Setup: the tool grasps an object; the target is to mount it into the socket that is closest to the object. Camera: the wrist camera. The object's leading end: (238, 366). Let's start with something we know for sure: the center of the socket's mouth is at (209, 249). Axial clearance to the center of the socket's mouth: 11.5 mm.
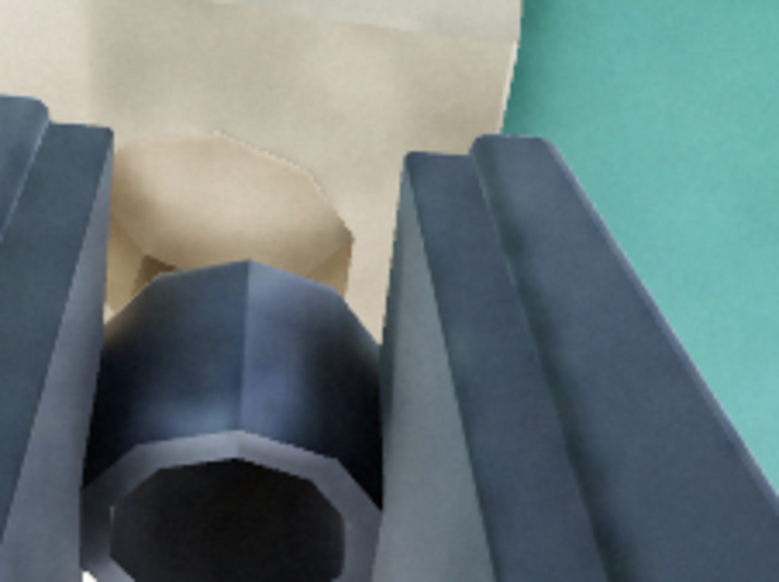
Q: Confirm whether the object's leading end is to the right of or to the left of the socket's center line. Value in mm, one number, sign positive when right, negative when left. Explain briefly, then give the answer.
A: Leading end at (238, 366), socket at (209, 249)
Gap along the axis ≈ 11.5 mm
Pushed straight in, it lands at (272, 224)
Its miss has a component of 54.1 px right
Scale that way ≈ 17.36 px/mm
Offset = 54.1 / 17.36 = 3.1 mm
So: 3.1
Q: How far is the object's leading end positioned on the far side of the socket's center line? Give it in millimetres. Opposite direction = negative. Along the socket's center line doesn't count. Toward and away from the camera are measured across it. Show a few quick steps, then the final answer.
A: Leading end at (238, 366), socket at (209, 249)
Gap along the axis ≈ 11.5 mm
Pushed straight in, it lands at (272, 224)
Its miss has a component of 40.8 px to the near side
Scale that way ≈ 13.19 px/mm
Offset = 40.8 / 13.19 = 3.1 mm
So: -3.1
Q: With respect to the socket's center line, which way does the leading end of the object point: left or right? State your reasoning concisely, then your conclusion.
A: Leading end at (238, 366)
10 mm back along its center line: (229, 527)
If it were straight, that would be at (201, 522)
The difference has a component of 28.0 px right
At about 22.04 px/mm, that's 28.0 / 22.04 = 1.3 mm
Its tail end leans asin(1.3 / 10) = 7° that way, so its leading end points left
So: left
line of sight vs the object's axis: 46 deg
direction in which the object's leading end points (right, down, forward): [0.03, -0.56, 0.83]
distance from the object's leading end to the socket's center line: 4.4 mm
